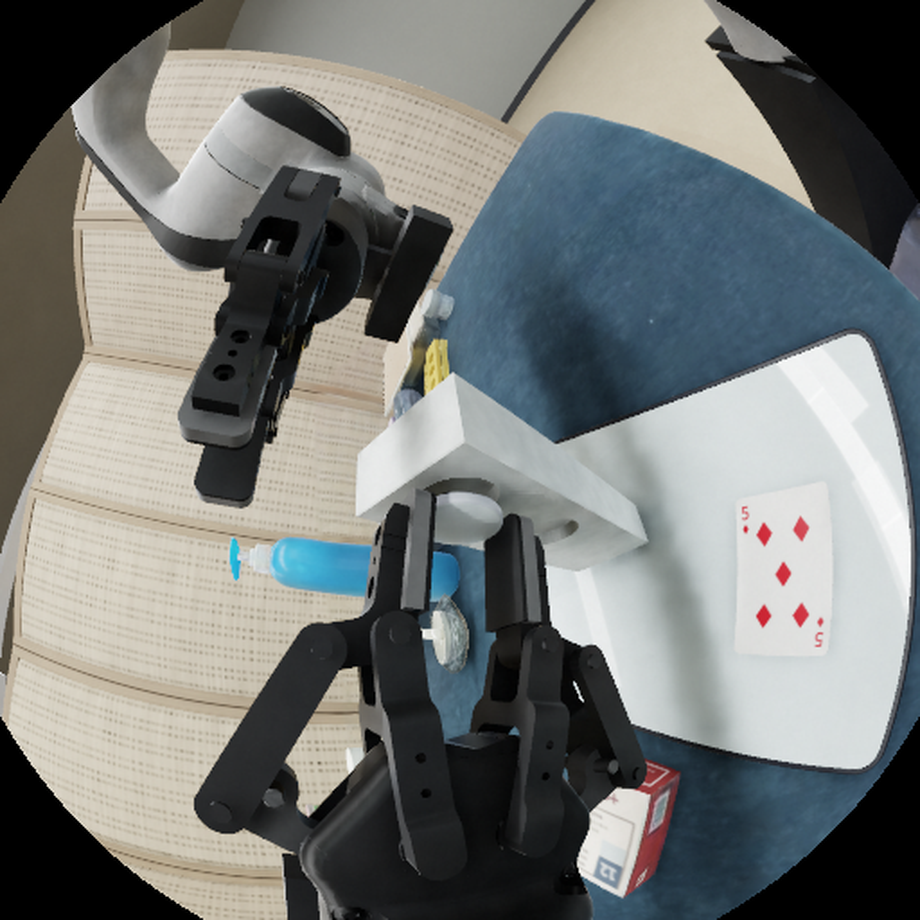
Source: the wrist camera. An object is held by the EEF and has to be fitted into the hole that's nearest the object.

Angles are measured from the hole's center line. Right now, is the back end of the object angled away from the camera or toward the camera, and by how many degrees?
Toward the camera, 5.3 degrees
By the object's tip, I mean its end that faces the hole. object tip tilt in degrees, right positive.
5.3
